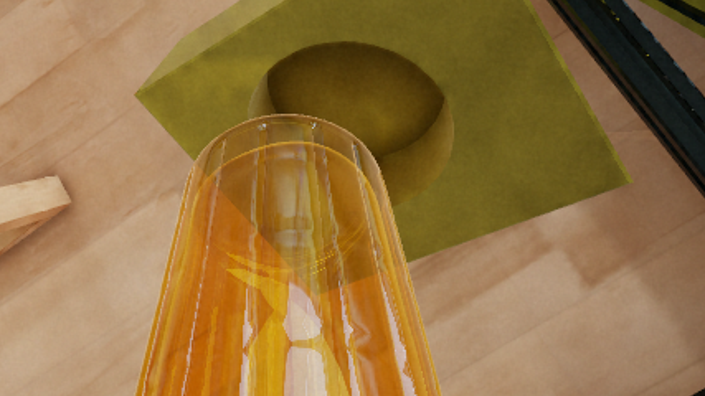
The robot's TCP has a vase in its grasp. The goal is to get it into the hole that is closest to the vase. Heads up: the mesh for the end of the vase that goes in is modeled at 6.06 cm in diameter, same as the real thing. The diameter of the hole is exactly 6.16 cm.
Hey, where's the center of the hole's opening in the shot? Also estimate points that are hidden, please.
(347, 133)
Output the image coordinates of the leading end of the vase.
(285, 190)
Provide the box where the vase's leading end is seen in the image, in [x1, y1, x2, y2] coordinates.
[190, 111, 378, 258]
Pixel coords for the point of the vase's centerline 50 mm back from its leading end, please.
(288, 343)
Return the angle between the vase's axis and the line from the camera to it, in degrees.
41°
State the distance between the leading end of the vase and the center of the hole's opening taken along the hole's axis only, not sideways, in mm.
6.3 mm
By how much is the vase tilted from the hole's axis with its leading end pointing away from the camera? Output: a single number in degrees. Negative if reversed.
3
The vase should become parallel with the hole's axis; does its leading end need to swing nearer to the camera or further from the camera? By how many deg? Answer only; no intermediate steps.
nearer, 3°
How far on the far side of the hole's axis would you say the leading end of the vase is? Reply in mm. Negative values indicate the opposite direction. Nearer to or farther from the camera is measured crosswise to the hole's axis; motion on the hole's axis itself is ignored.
21.6
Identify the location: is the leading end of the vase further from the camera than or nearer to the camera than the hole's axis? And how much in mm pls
further, 21.6 mm
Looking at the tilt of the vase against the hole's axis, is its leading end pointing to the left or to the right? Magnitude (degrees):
left, 11°
